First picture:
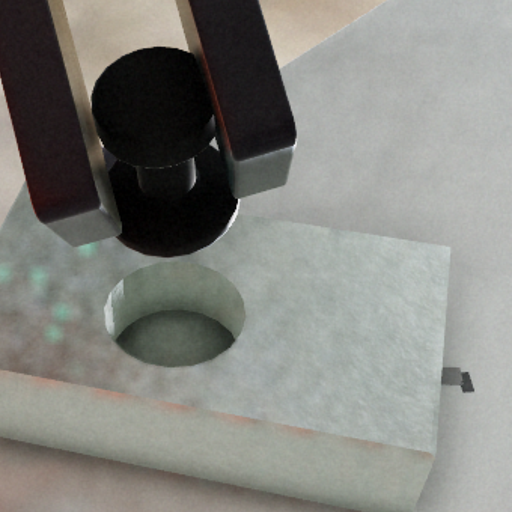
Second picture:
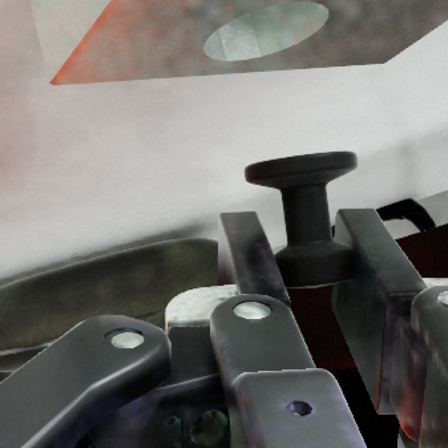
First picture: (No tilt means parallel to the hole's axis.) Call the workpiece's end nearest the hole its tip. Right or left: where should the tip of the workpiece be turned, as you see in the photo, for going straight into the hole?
left
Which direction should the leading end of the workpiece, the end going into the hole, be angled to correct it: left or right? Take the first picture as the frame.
left
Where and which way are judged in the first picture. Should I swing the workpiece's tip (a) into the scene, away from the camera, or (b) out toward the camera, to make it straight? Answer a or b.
b
